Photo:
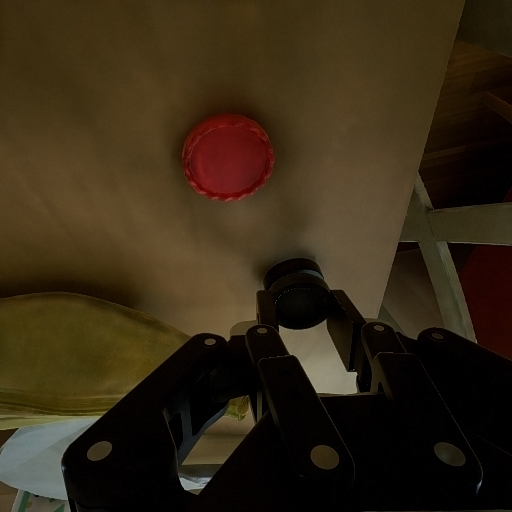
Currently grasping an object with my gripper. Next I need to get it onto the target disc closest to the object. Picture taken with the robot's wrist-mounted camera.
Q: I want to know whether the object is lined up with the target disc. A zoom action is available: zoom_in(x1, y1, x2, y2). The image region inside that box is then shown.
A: zoom_in(230, 230, 360, 360)
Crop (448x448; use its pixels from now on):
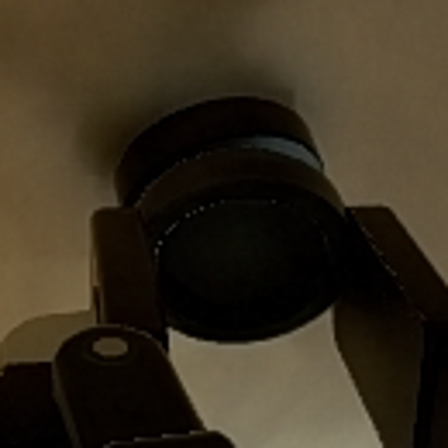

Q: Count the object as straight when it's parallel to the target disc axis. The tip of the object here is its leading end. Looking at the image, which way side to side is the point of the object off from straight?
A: Right

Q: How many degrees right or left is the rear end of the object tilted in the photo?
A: 6° left.

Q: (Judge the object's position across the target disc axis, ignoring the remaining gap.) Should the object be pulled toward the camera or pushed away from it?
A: pushed

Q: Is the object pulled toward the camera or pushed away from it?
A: pulled

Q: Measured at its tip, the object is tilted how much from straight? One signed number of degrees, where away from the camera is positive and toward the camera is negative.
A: +15°

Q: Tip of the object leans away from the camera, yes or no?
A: Yes
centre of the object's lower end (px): (236,231)
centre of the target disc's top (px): (224,202)
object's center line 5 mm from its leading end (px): (240,255)
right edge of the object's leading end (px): (344,206)
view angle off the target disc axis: 56°
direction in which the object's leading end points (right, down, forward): [-0.01, -0.58, 0.82]
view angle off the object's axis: 43°
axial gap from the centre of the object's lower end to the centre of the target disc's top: 7.7 mm
